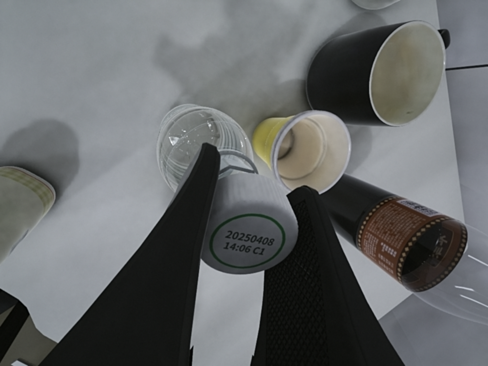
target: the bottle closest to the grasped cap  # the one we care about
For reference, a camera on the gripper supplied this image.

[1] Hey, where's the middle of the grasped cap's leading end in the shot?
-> (242,211)
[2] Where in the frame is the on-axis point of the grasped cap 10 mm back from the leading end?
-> (246,232)
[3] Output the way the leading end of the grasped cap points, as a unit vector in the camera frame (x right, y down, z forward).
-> [-0.12, -0.54, 0.84]
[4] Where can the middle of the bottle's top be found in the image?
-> (233,197)
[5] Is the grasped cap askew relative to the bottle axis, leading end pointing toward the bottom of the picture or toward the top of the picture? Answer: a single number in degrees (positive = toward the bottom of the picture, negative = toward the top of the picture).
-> -13
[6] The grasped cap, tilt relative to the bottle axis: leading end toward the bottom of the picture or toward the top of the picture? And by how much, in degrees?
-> 13° up
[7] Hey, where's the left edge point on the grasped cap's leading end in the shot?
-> (195,213)
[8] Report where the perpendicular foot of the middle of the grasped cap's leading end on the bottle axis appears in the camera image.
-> (244,211)
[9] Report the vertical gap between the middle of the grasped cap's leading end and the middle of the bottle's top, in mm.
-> 13.3
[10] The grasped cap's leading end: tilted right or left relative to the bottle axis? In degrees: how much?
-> 10° right
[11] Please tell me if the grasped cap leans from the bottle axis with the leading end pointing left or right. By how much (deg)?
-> 10° right
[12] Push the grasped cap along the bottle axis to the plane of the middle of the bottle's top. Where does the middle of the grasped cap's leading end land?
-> (232,197)
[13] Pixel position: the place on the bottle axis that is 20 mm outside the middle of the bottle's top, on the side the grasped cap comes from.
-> (250,221)
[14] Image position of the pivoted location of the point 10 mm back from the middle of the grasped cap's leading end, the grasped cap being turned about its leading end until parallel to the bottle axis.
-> (252,226)
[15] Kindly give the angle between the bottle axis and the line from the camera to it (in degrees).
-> 27
